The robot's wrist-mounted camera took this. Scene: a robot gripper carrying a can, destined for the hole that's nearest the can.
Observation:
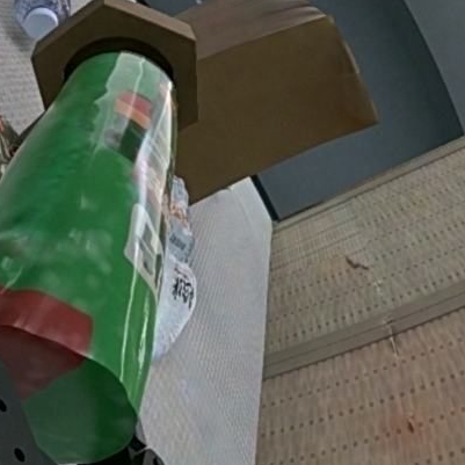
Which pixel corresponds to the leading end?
[119, 105]

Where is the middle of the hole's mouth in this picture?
[118, 88]

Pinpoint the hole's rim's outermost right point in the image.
[176, 89]

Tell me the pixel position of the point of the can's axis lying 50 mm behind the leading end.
[107, 141]

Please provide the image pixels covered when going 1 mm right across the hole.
1.6

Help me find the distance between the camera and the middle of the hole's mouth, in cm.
31.0 cm

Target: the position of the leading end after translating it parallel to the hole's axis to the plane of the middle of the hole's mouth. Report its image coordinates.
[119, 84]

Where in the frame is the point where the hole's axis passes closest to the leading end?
[119, 109]

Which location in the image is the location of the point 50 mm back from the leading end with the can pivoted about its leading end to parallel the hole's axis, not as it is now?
[120, 153]

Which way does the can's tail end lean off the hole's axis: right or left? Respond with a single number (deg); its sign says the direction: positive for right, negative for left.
-7.9

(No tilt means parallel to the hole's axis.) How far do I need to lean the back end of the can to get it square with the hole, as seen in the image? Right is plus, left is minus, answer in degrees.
7.9°

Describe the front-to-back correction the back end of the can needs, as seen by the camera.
Leaning away from the camera

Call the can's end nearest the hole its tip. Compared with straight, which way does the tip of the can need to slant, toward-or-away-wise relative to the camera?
Toward the camera

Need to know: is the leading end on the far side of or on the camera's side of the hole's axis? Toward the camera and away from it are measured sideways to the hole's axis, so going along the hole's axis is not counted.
Camera's side
